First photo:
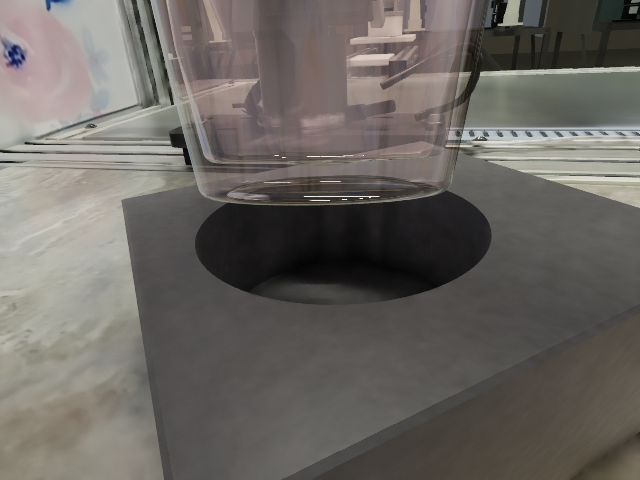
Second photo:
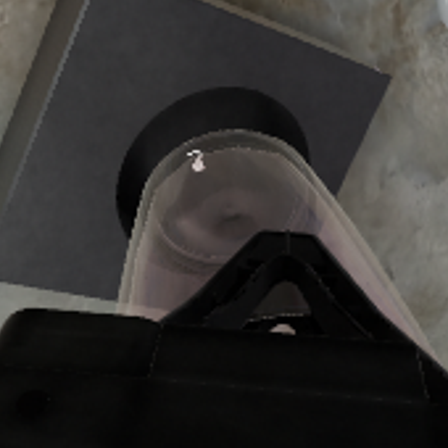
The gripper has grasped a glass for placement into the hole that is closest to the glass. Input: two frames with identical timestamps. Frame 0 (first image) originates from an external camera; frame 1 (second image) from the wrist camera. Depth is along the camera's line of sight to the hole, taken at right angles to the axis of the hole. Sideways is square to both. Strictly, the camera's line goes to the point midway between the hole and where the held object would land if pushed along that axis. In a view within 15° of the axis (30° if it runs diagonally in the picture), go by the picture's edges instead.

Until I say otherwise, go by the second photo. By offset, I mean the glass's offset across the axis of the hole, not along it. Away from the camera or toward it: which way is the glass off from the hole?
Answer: away
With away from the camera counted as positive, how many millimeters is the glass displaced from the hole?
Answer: 4 mm
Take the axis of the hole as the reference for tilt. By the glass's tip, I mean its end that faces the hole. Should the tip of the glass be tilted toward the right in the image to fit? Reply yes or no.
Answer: no
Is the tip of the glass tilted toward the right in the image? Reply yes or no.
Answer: yes
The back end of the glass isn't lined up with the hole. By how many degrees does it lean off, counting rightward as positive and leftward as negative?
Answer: -16°
